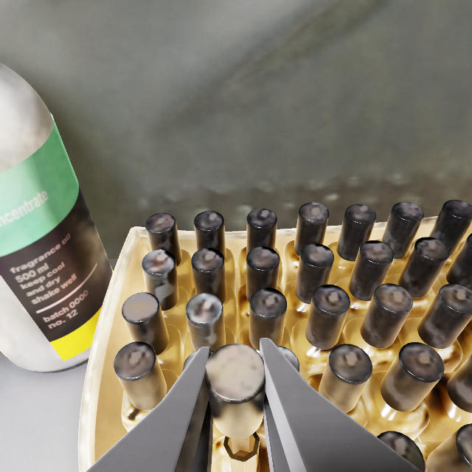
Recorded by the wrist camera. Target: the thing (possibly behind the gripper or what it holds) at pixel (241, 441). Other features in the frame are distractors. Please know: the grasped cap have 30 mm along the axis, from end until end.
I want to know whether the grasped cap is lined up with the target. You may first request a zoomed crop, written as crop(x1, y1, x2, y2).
crop(150, 292, 330, 472)
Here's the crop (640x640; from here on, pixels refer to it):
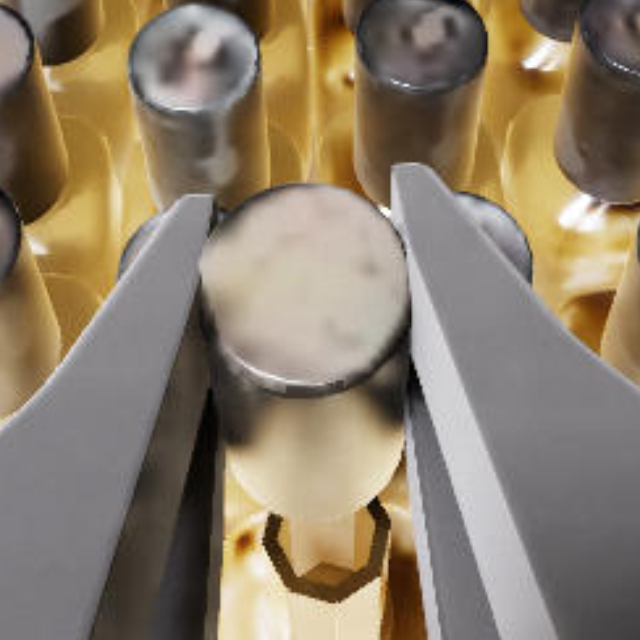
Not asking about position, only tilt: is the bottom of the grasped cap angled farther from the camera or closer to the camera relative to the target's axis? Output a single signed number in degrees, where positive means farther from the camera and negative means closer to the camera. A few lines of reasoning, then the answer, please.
If it were straight, the grasped cap would be seen about 20° from end-on
It's seen about 19° from end-on
Its tail end leans 20 - 19 = 1° closer to the camera, so its bottom points farther from the camera
Answer: 1
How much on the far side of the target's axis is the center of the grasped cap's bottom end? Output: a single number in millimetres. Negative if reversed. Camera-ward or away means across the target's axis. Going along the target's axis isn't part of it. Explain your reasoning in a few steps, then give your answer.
Bottom at (313, 426), target at (326, 531)
Gap along the axis ≈ 13.7 mm
Pushed straight on, it lands at (315, 481)
Its miss has a component of 50.9 px farther from the camera
Scale that way ≈ 11.69 px/mm
Offset = 50.9 / 11.69 = 4.4 mm
Answer: 4.4
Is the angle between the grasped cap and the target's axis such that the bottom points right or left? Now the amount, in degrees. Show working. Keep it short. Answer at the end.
Bottom at (313, 426)
20 mm back along its center line: (307, 333)
If it were straight, that would be at (309, 326)
The difference has a component of 2.0 px left
At about 13.23 px/mm, that's 2.0 / 13.23 = 0.2 mm
Its tail end leans asin(0.2 / 20) = 1° that way, so its bottom points right
Answer: 1 deg right
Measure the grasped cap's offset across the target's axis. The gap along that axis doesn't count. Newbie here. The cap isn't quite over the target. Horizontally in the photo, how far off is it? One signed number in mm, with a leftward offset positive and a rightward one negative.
+0.8 mm
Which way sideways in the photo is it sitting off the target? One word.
left
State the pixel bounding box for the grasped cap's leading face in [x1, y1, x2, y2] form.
[222, 334, 404, 526]
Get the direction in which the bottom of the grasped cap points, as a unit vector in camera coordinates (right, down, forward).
[0.03, 0.69, 0.72]
